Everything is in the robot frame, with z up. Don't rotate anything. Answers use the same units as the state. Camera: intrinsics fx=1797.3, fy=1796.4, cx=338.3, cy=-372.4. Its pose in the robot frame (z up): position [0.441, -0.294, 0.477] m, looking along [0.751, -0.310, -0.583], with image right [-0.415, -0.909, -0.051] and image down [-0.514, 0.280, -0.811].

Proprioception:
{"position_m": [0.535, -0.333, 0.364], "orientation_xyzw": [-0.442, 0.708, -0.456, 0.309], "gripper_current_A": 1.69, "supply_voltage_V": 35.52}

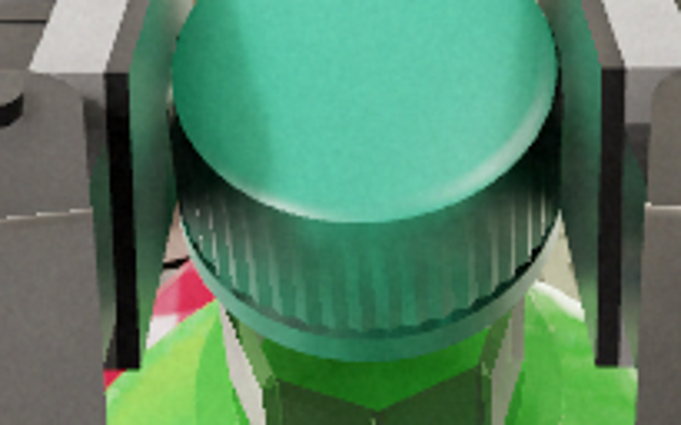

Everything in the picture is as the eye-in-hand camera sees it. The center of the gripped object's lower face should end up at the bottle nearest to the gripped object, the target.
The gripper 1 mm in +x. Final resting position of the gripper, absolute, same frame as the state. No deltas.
[0.536, -0.333, 0.364]
